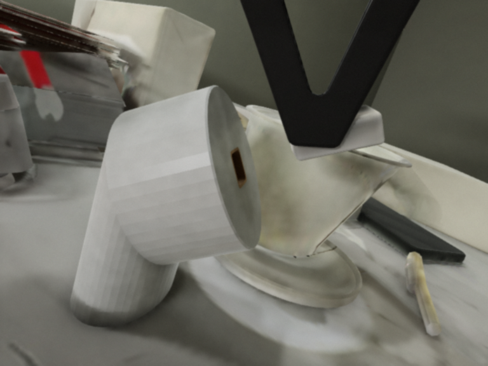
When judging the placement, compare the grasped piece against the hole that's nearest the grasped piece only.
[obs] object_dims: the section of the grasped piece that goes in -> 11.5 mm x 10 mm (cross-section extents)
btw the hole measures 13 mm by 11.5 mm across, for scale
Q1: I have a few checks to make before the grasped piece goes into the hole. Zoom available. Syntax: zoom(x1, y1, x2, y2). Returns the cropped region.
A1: zoom(150, 30, 430, 310)
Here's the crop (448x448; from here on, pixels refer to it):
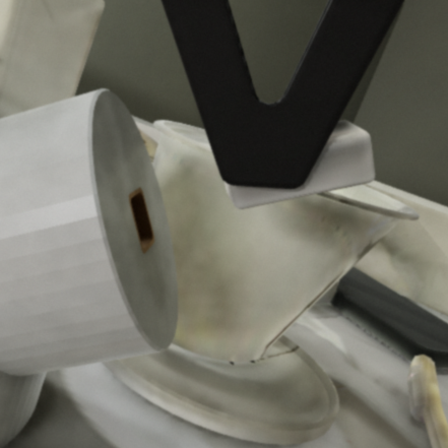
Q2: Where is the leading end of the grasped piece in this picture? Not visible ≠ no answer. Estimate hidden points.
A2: (222, 181)
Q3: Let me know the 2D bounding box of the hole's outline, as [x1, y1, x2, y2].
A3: [129, 191, 153, 249]
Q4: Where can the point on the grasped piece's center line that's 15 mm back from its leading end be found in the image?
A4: (299, 162)
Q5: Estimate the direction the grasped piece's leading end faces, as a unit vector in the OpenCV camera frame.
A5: [-0.95, 0.21, 0.22]
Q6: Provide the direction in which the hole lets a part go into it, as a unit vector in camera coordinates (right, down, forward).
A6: [-0.95, 0.21, 0.23]
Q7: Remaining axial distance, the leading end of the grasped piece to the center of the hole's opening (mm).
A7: 20.3 mm
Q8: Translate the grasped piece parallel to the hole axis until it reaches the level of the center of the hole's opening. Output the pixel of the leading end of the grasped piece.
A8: (126, 204)
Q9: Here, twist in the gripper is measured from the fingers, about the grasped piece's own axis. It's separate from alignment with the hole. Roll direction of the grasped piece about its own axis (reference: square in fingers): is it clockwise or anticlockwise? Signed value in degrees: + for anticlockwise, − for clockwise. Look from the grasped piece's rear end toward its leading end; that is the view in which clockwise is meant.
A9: 11
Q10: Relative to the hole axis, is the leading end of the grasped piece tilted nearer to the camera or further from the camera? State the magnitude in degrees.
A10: 0°
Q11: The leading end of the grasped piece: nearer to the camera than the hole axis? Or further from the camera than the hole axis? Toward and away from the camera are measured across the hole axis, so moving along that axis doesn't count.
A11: Nearer
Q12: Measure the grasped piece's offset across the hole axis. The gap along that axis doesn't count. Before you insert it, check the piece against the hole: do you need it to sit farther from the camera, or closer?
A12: Farther
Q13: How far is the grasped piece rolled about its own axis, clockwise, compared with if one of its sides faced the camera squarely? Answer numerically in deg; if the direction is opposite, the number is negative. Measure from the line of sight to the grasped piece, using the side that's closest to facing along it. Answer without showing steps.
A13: -18
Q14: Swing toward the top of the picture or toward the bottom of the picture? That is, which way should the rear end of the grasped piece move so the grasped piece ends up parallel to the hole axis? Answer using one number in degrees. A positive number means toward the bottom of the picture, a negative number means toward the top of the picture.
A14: 0
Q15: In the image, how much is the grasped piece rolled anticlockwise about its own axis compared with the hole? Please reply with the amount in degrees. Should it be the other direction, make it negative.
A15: 13
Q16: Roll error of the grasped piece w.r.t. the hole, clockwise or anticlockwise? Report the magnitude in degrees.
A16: 13° anticlockwise
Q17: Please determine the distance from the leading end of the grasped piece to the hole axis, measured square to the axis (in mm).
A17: 11.6
